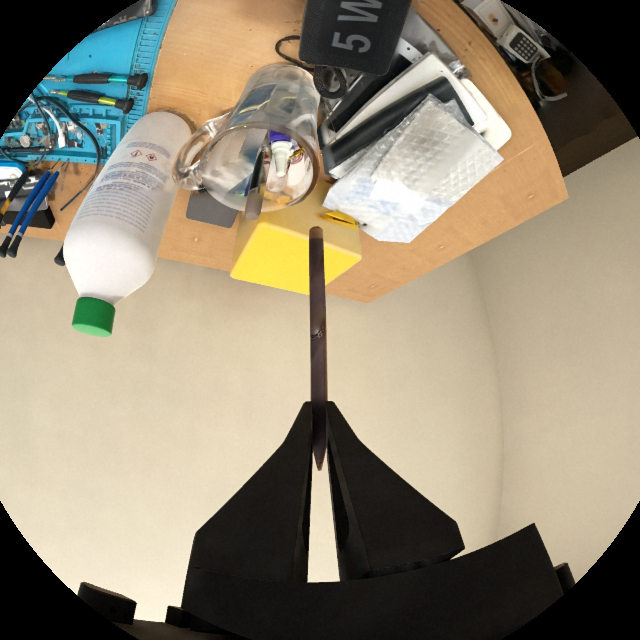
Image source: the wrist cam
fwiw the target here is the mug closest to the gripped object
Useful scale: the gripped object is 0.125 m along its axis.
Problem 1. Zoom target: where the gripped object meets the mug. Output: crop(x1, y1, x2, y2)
crop(150, 0, 460, 310)
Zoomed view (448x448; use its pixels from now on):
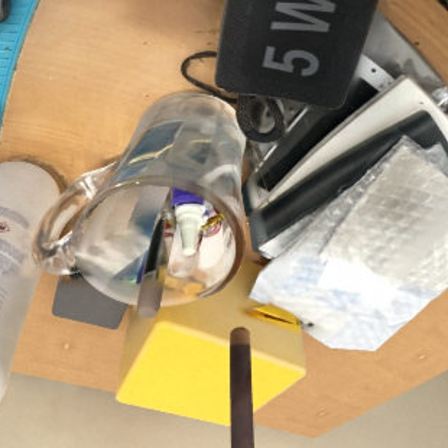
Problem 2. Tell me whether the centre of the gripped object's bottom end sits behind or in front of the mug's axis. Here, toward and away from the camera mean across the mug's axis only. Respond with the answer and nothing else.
Behind
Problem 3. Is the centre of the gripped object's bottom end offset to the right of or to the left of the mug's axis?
Right
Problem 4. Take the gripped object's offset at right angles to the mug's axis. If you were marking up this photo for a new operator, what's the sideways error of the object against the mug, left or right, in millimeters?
Right, 36 mm
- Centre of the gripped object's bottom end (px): (240, 330)
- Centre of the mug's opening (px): (155, 252)
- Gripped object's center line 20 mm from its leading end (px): (240, 373)
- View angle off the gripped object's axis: 51 degrees
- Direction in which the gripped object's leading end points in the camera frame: [-0.02, -0.95, 0.31]
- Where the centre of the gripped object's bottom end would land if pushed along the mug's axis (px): (238, 281)
